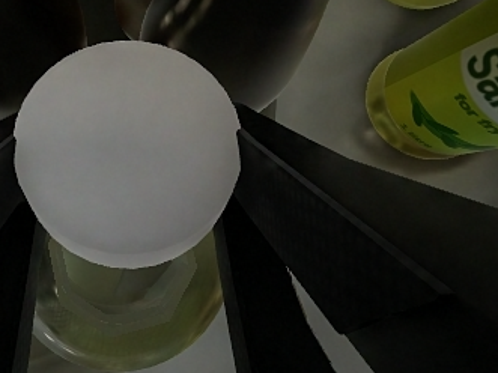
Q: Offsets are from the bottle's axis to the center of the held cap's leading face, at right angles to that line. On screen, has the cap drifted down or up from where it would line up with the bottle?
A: Up
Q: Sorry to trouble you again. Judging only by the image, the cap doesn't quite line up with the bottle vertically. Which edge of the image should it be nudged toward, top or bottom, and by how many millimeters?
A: Bottom, 14 mm
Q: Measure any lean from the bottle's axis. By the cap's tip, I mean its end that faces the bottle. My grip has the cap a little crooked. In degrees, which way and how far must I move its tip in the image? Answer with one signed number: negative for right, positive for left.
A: 2°
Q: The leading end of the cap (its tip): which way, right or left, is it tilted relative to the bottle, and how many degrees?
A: Right, 2°
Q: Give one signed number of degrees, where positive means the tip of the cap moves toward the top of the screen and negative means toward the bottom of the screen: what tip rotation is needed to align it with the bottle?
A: 16
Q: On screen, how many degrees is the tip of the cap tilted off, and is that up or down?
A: 16°, down
